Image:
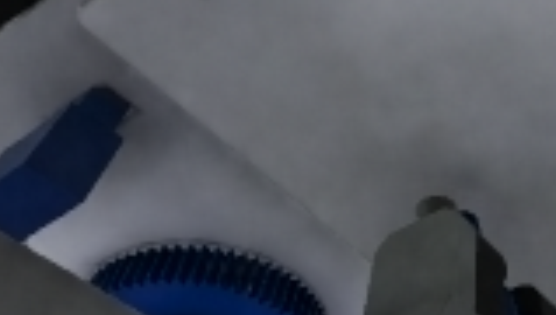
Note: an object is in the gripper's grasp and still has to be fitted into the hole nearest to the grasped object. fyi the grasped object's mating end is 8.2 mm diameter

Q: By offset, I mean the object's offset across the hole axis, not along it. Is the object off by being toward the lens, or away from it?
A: Toward the lens, 3 mm.

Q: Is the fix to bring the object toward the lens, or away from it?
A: Away from the lens, 3 mm.

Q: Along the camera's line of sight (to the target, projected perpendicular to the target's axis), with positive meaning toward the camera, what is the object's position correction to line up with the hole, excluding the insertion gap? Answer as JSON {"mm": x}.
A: {"mm": -3}

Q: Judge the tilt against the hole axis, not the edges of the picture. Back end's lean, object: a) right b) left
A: a

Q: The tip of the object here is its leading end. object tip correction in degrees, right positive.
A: 11.7

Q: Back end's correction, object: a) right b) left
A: b

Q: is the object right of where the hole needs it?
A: yes

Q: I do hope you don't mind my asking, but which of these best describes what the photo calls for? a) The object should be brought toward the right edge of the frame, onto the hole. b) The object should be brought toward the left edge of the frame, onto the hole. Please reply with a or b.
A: b
